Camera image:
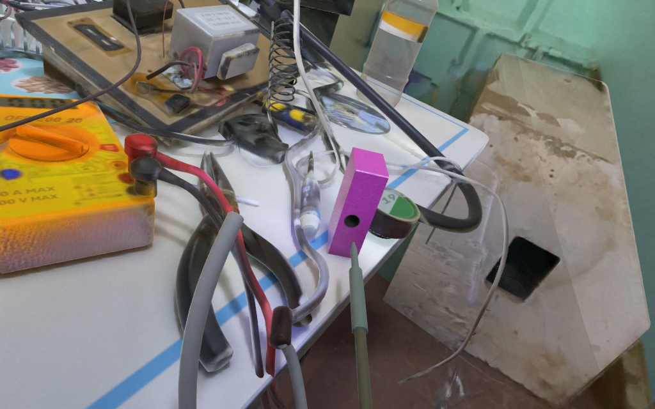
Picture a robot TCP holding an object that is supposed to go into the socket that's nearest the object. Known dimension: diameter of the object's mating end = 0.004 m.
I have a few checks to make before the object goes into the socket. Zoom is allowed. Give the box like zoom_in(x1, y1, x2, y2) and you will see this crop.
zoom_in(310, 190, 410, 290)
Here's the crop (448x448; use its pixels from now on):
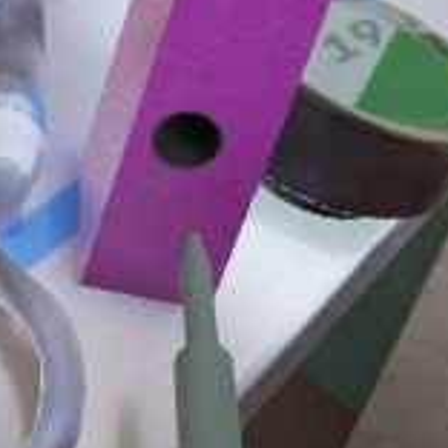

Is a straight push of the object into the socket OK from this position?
No. Swing the object's tail end 3.3° to the far side, pivoting on its leading end. Then guide it straight in.

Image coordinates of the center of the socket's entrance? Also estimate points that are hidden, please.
(187, 140)

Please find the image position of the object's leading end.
(193, 235)

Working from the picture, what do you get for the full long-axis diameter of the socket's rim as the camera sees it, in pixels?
66 px

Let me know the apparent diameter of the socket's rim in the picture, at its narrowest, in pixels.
53 px

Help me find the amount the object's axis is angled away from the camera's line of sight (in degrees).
36.0°

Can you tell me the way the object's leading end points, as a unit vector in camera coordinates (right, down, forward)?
[0.02, -0.50, 0.87]

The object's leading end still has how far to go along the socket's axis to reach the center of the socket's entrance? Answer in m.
0.0222 m

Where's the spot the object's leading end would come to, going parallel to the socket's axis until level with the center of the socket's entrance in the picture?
(185, 140)

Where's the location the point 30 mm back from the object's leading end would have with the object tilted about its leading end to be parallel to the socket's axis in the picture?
(207, 390)
